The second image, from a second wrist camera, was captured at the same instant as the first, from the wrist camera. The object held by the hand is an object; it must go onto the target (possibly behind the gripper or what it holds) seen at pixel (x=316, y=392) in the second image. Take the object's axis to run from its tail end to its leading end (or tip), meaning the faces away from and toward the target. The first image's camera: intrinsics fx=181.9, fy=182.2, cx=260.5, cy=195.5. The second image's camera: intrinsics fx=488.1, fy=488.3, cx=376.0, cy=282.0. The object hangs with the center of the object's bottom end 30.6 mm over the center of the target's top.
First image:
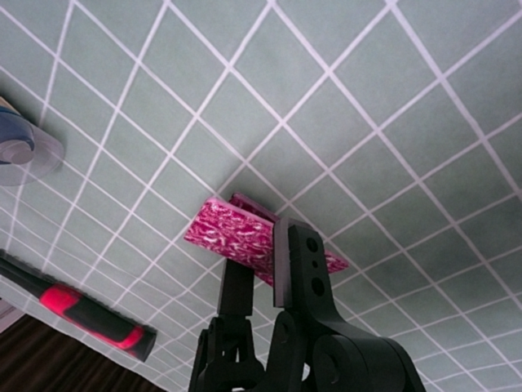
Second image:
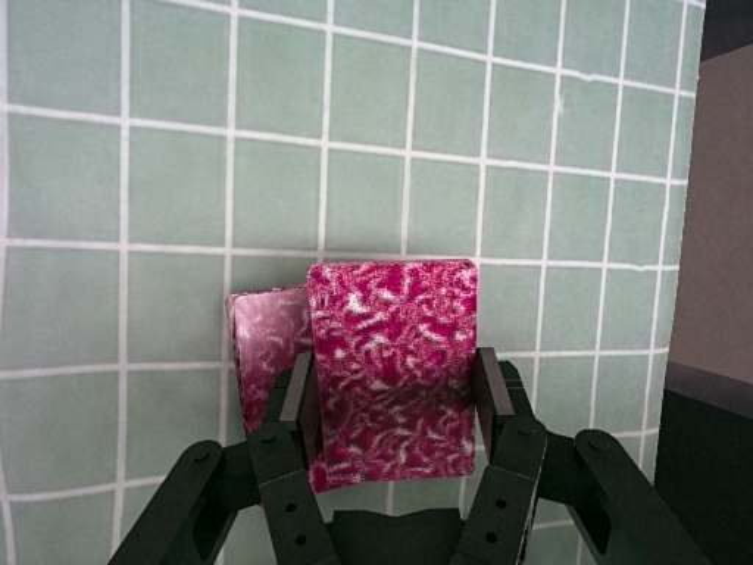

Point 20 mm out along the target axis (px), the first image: (257, 266)
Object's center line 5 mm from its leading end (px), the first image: (260, 255)

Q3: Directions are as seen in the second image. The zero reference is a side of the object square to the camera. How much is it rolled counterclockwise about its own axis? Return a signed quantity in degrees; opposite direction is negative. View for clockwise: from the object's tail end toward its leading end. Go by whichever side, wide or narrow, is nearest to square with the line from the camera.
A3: 3
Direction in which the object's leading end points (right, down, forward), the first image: [0.19, -0.73, 0.65]
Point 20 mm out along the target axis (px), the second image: (326, 408)
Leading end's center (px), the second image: (395, 374)
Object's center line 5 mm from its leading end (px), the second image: (395, 381)

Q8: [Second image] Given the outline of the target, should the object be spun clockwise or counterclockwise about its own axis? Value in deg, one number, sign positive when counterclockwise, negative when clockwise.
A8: -1

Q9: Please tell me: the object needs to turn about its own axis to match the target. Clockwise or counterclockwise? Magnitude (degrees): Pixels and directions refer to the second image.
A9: Clockwise, 1°
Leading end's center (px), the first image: (261, 247)

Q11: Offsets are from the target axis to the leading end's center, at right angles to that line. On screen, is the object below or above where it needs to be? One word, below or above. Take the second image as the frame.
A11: above

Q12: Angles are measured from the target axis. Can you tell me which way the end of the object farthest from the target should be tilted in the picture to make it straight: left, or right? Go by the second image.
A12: Right

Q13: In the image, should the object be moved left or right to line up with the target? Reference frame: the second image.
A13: Left

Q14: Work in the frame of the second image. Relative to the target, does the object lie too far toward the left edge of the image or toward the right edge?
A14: It lies too far toward the right edge.
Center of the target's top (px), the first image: (261, 248)
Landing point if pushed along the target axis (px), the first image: (267, 221)

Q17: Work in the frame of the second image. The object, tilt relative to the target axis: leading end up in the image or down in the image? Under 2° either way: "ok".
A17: Up

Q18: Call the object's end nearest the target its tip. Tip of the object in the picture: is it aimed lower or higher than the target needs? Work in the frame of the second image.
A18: higher
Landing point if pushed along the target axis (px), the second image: (370, 355)
